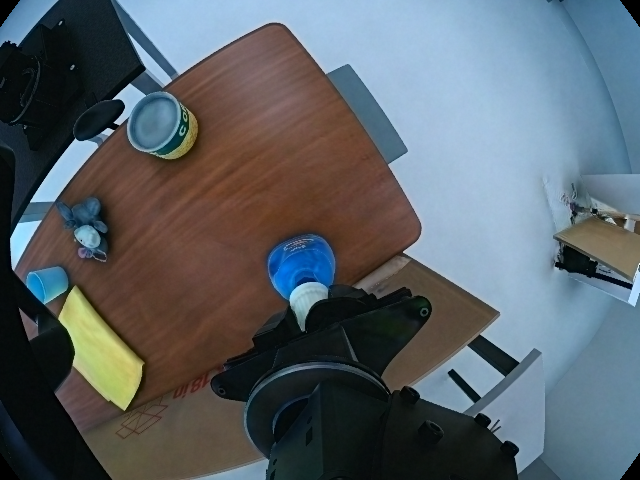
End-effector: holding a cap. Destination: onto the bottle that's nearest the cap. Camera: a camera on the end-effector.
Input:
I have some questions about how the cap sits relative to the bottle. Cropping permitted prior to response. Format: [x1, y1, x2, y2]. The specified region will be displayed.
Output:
[260, 250, 360, 350]
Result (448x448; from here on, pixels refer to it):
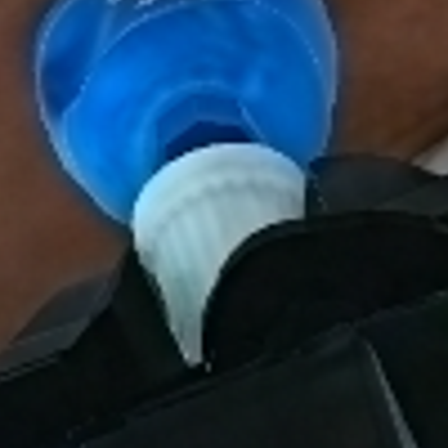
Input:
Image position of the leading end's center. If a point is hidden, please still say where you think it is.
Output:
[220, 207]
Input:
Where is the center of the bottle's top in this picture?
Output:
[212, 170]
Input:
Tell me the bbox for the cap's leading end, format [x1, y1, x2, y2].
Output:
[131, 139, 306, 269]
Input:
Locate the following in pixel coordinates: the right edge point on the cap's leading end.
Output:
[306, 184]
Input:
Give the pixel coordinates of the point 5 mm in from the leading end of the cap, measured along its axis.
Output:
[227, 231]
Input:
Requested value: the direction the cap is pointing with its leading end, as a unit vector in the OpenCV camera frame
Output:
[-0.25, -0.51, 0.82]
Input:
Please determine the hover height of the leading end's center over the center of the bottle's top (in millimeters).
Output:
26 mm
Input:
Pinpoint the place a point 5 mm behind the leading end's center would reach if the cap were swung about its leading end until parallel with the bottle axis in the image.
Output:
[222, 219]
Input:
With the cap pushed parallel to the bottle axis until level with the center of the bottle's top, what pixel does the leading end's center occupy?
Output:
[207, 154]
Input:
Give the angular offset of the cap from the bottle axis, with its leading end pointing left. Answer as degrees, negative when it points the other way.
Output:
4
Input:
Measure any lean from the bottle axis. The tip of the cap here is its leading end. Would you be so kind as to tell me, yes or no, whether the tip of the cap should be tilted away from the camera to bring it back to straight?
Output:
Yes
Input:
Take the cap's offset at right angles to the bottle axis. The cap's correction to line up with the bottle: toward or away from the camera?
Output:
Away
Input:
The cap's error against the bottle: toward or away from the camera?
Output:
Toward
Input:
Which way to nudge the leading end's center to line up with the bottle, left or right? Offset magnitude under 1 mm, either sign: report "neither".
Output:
neither
